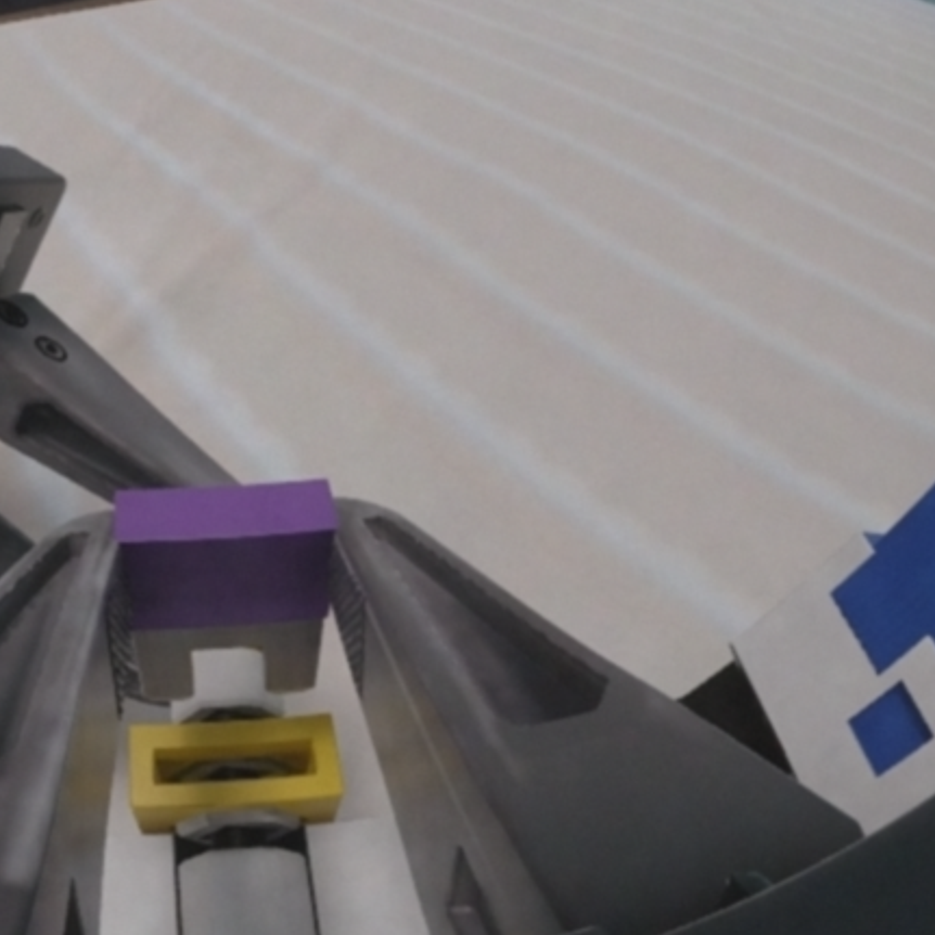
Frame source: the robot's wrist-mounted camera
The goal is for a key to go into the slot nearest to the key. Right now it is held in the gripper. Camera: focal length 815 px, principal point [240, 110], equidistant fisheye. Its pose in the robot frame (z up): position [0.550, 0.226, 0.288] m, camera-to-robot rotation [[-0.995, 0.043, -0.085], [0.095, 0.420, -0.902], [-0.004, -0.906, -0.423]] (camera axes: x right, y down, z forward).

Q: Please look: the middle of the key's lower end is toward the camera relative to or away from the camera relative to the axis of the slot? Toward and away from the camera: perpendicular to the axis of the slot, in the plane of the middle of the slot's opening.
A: Away
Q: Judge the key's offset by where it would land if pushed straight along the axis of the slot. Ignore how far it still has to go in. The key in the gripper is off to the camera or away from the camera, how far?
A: Away from the camera, 6.4 mm.
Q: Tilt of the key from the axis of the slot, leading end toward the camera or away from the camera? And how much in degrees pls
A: Toward, 5°
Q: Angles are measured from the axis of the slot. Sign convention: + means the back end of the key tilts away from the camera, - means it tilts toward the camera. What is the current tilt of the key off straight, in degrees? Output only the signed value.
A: +5
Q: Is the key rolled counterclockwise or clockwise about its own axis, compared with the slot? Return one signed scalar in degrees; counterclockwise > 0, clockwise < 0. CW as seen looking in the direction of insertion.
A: +1
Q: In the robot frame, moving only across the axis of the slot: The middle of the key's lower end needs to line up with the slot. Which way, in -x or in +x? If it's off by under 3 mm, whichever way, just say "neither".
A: neither
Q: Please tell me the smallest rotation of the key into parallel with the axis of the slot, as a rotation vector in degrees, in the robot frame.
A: [-5, 0, 0]
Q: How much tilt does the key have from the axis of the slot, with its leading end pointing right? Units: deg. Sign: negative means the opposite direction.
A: 0
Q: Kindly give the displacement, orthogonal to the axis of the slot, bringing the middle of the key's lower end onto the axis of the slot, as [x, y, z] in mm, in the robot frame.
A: [0.0, 6.4, 0.0]
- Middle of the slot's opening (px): [234, 763]
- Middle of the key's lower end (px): [229, 693]
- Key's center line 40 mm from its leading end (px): [224, 524]
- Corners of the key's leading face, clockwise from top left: [150, 689], [306, 678], [308, 693], [150, 704]
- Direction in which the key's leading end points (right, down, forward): [0.00, 0.94, 0.35]
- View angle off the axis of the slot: 19°
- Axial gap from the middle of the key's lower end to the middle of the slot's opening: 14.9 mm
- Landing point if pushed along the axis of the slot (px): [230, 728]
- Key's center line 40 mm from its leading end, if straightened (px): [224, 547]
